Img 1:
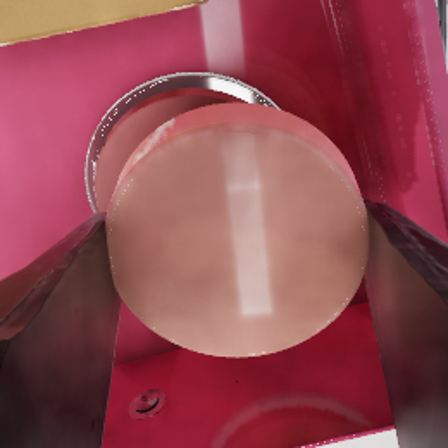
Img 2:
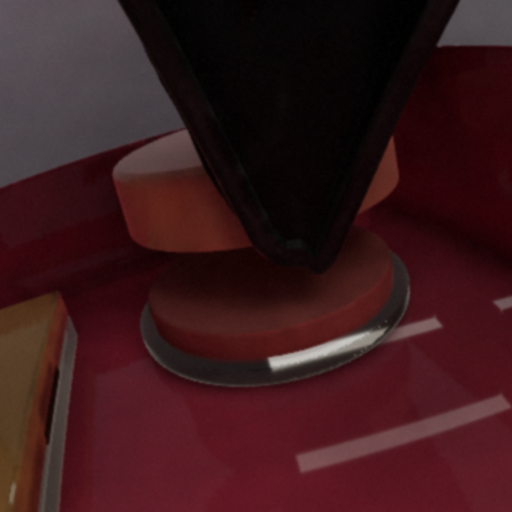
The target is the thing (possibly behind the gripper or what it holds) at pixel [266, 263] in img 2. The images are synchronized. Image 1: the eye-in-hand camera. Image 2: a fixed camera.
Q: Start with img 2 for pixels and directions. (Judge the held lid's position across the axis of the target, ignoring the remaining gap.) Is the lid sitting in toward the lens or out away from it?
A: out
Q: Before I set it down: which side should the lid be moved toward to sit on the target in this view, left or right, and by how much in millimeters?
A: Left, 2 millimeters
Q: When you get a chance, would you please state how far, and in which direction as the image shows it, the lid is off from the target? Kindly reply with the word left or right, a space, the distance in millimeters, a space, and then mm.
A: right 2 mm
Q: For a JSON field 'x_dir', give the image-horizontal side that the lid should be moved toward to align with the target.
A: left
